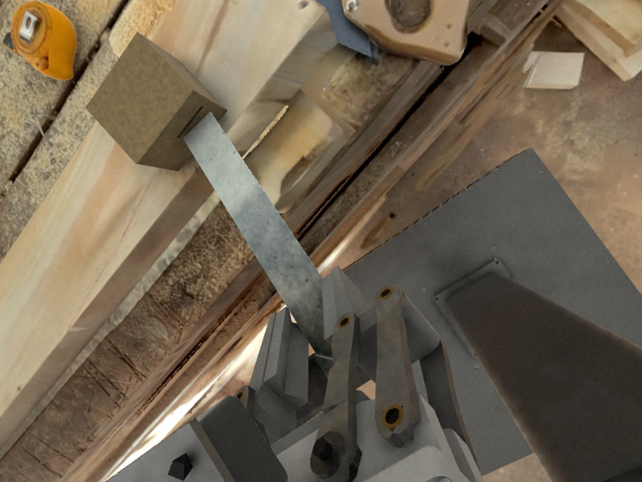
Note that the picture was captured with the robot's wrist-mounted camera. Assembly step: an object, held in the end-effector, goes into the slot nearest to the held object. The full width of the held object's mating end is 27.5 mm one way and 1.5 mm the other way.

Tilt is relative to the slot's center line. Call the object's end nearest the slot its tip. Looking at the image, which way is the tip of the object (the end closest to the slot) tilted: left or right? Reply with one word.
right
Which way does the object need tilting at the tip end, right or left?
Left
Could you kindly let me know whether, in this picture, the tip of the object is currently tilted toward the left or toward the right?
The tip is tilted toward the right.
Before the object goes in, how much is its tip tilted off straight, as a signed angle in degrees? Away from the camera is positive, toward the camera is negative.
+11°
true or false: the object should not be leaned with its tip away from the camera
true
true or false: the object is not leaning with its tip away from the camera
false
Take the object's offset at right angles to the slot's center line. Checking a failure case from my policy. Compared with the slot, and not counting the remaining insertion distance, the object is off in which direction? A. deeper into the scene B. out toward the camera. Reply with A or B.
A
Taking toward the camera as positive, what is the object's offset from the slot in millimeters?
-3.7 mm
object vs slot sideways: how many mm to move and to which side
2.0 mm, left
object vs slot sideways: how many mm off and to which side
2.0 mm, right
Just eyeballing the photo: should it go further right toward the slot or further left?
It should go further left.
